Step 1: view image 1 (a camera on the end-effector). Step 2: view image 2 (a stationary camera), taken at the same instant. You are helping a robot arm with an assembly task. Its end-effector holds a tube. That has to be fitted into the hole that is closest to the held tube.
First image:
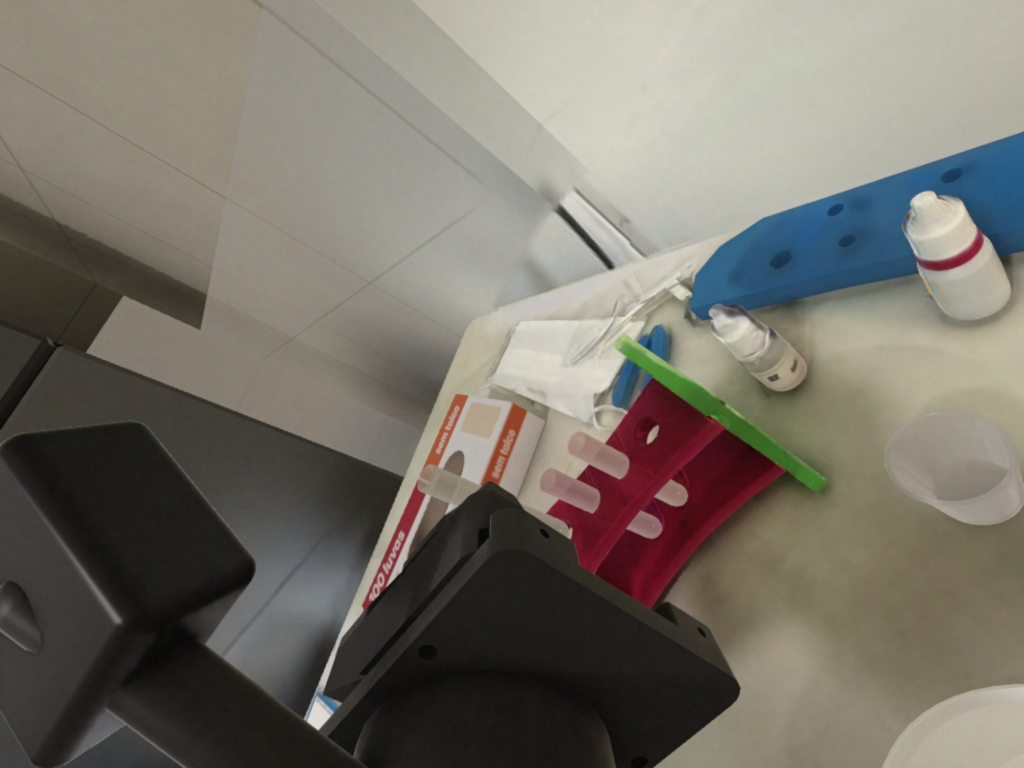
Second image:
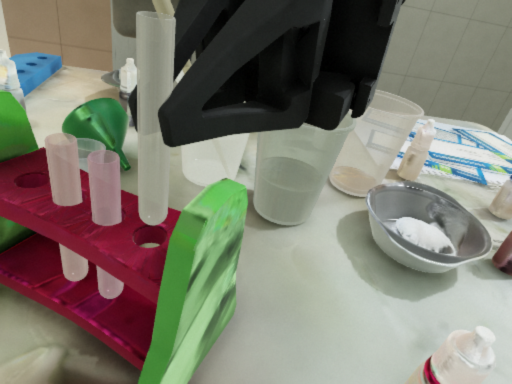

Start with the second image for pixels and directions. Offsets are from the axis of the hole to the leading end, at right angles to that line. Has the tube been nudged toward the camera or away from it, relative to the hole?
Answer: Away from it
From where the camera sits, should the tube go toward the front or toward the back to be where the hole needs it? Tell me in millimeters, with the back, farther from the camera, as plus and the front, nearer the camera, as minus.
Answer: -5.6 mm
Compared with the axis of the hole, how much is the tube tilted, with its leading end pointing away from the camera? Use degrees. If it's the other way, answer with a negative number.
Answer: 1
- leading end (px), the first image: [565, 535]
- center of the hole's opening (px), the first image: [561, 533]
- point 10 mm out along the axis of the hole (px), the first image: [546, 527]
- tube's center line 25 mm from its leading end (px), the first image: [524, 518]
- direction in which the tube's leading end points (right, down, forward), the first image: [0.76, 0.44, 0.48]
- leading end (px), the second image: [153, 222]
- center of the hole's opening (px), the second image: [150, 235]
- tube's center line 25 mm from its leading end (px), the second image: [154, 168]
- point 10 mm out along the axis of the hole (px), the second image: [150, 215]
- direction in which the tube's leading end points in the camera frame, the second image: [-0.17, 0.83, 0.54]
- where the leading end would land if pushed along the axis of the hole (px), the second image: [153, 226]
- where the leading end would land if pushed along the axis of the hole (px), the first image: [569, 537]
